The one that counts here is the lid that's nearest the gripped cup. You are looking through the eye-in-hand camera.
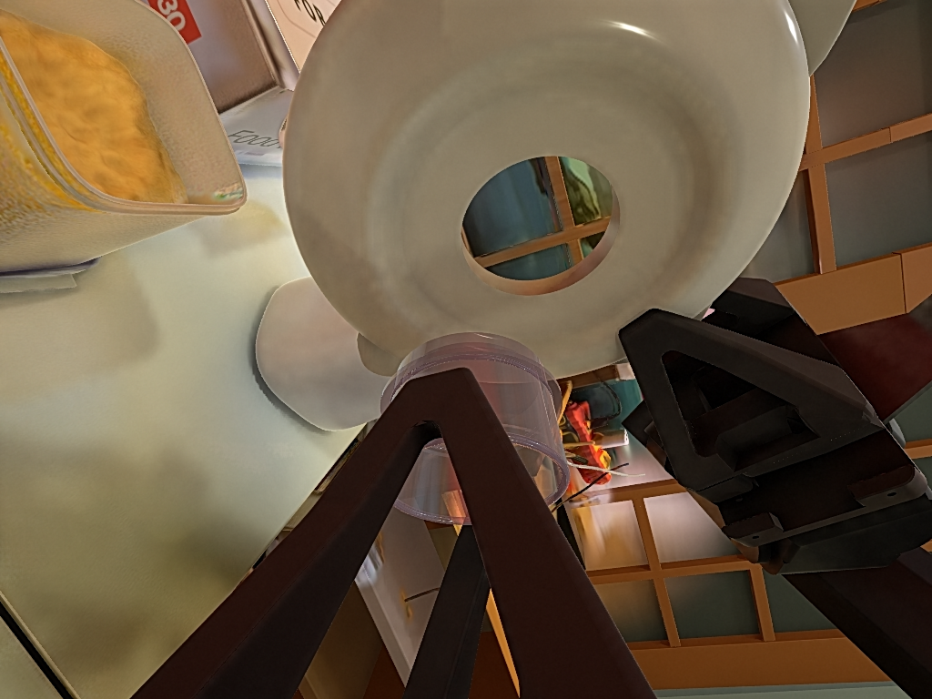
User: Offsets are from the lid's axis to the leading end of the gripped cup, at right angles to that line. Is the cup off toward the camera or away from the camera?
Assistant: away from the camera
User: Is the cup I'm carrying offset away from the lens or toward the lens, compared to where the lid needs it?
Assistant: It's offset away from the lens.
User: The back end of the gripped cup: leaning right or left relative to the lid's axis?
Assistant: left
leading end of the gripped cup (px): (470, 385)
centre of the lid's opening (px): (543, 247)
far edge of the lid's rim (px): (551, 355)
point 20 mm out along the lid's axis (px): (557, 295)
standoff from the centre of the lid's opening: 28 mm
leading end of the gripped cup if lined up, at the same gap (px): (563, 317)
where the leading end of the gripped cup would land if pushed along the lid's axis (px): (465, 314)
